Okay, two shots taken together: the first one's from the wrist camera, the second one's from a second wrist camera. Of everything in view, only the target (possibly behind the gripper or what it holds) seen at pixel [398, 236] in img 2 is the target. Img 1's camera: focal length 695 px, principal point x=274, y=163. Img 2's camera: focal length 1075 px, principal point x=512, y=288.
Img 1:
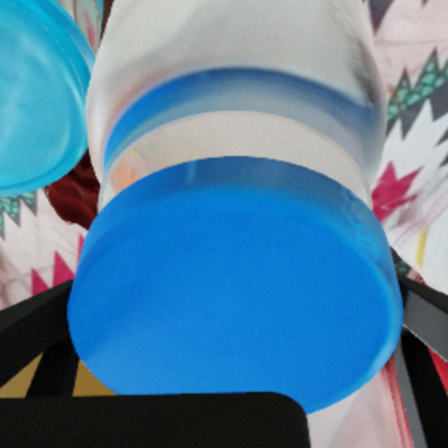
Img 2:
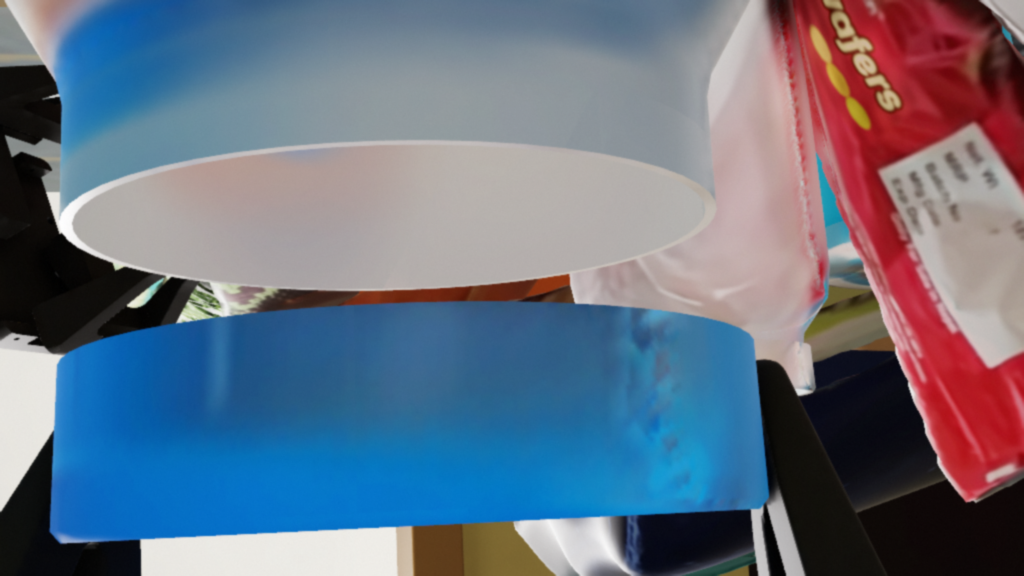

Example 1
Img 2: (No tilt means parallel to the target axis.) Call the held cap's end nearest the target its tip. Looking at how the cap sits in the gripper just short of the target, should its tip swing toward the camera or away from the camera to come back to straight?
Its tip should swing 2° toward the camera.
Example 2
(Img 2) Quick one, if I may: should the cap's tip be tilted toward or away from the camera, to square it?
Toward
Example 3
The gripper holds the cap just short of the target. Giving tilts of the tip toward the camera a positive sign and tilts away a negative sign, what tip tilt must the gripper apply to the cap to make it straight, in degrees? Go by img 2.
+2°
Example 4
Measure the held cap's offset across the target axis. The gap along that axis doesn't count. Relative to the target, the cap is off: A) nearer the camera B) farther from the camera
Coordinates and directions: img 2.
B
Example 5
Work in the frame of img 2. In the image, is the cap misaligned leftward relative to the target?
No
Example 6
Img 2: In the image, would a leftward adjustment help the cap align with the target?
Yes
